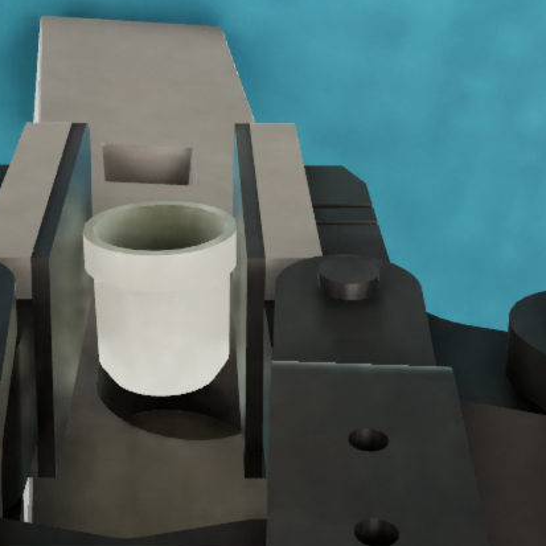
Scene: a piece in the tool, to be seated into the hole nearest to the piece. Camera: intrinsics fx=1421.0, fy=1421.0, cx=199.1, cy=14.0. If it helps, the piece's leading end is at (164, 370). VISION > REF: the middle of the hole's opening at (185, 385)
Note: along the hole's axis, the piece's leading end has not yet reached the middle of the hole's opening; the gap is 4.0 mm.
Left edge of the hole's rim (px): (94, 375)
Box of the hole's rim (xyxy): [95, 337, 275, 440]
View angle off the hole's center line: 58 degrees
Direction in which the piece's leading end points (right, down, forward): [0.02, 0.98, 0.20]
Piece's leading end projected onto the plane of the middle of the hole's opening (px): (161, 402)
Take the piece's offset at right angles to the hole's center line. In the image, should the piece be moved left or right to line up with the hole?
Right
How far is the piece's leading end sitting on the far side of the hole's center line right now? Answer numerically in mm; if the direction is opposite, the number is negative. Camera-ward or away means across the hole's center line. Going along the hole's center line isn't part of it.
-4
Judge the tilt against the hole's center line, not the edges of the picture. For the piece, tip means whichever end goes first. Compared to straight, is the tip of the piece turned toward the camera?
Yes
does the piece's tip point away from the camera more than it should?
no
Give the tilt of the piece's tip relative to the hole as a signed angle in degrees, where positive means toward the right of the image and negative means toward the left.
+7°
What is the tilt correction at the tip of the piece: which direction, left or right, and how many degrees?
Left, 7°
